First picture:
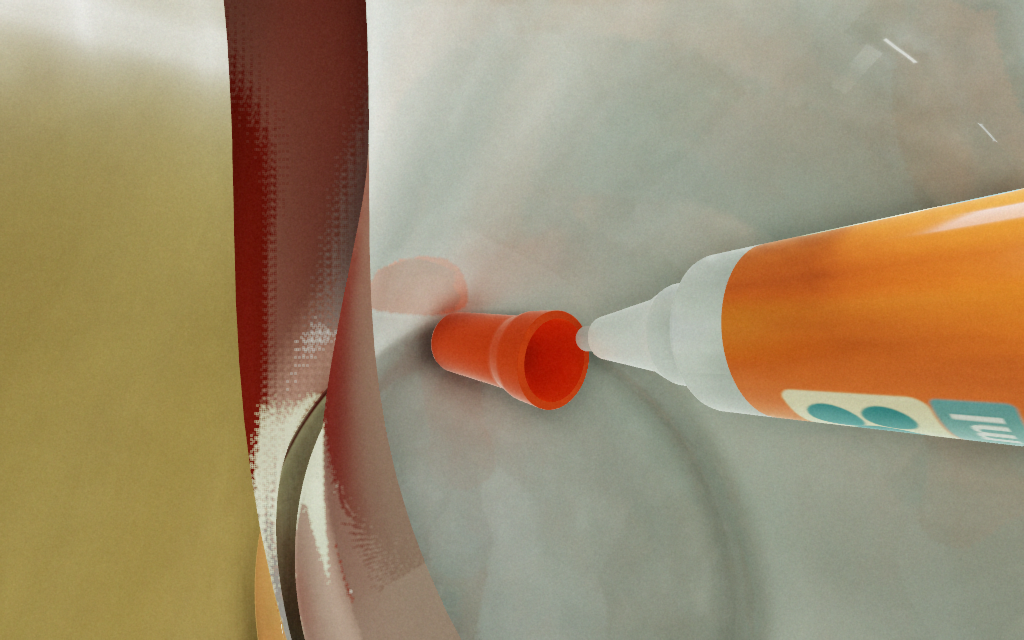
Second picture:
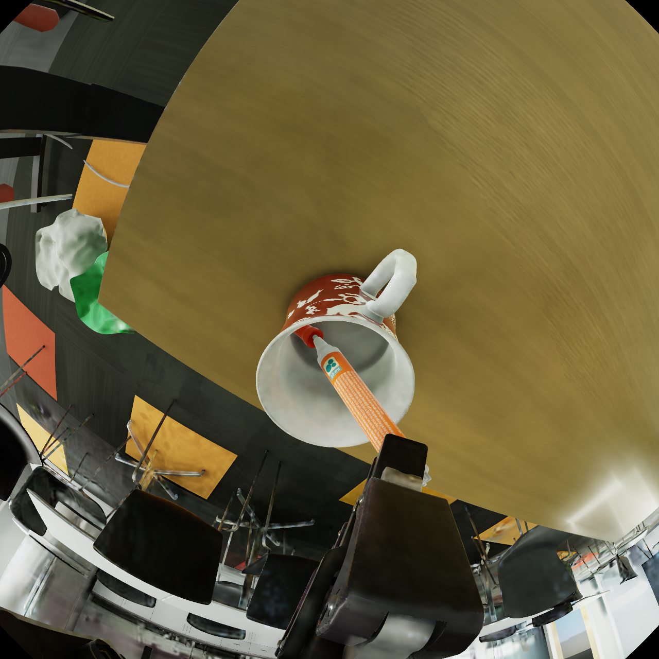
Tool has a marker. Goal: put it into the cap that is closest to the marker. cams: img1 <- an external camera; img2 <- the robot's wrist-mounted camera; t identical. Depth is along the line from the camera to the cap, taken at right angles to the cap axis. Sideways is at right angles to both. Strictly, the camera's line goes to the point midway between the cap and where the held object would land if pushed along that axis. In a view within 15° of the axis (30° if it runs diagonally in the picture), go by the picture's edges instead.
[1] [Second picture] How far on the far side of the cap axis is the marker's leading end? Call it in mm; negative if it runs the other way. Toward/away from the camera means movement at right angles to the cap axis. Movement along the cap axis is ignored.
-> -4.3

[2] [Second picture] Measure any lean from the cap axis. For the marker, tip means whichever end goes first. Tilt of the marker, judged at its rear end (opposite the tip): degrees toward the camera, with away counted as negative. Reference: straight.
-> 3°

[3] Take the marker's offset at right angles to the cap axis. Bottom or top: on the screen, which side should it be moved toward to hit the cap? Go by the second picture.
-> bottom

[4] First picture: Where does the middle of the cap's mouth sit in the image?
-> (555, 360)

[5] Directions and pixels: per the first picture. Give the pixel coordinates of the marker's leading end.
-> (582, 338)

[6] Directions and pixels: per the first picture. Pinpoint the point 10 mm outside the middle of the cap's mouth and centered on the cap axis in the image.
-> (607, 370)

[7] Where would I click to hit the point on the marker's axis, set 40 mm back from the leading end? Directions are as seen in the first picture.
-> (900, 323)

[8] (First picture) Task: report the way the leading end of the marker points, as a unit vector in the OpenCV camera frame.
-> [-0.48, 0.06, 0.87]

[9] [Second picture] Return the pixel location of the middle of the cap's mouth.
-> (315, 338)

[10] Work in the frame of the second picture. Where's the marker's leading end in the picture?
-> (314, 336)

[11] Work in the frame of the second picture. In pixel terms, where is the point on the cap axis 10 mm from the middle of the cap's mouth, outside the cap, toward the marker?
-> (322, 344)

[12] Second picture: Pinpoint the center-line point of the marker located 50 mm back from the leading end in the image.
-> (345, 380)

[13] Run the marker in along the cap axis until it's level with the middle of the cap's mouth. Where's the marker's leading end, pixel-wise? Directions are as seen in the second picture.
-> (312, 334)

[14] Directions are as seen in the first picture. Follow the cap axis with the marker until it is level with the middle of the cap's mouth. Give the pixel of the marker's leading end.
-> (570, 337)

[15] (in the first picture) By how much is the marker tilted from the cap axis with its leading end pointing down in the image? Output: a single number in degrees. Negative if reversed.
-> 6

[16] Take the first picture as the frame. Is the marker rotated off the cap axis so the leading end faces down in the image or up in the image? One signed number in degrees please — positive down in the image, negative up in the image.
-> 6

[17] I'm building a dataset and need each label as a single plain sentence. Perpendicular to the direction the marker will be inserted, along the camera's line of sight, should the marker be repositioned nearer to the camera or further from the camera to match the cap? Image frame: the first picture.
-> It should be repositioned nearer to the camera.

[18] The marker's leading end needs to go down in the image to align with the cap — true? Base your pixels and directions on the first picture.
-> yes

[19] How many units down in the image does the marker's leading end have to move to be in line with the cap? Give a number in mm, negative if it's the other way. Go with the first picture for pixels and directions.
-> 3.9
